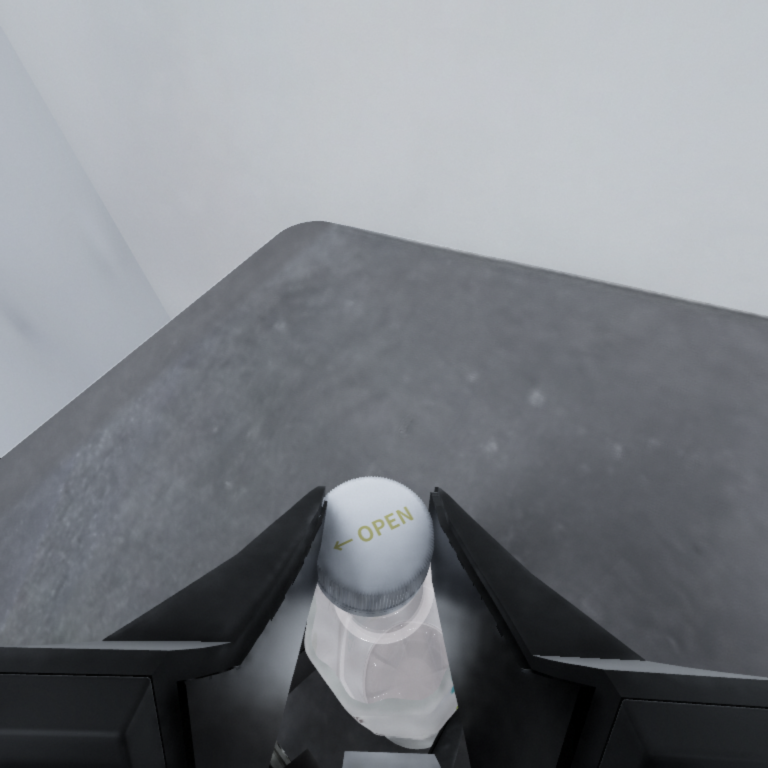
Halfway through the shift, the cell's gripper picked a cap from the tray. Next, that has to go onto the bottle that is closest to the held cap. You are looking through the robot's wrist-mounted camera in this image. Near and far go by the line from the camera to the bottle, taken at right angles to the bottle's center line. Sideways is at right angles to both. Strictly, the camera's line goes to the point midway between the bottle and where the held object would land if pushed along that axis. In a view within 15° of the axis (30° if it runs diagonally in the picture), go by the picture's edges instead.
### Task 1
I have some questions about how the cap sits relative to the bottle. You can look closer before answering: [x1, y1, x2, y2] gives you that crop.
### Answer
[250, 510, 470, 730]
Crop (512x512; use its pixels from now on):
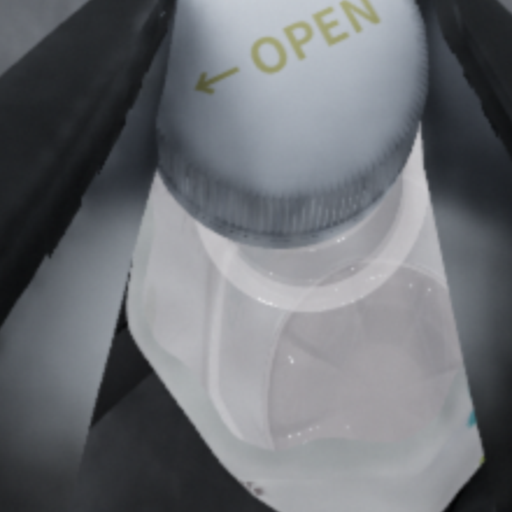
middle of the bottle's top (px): (298, 140)
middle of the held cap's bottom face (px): (280, 105)
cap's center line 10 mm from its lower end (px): (283, 65)
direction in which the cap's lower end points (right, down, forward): [-0.06, 0.69, 0.72]
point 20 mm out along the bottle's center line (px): (276, 77)
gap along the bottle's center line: 12.5 mm
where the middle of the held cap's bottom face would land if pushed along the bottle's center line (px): (293, 143)

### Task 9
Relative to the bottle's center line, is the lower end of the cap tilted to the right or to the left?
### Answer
left

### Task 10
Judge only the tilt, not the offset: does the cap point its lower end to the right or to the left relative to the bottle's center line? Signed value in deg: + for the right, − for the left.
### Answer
-10

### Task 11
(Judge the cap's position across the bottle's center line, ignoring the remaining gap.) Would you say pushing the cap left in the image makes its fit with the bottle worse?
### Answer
Yes

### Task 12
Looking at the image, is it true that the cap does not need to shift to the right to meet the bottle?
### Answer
No
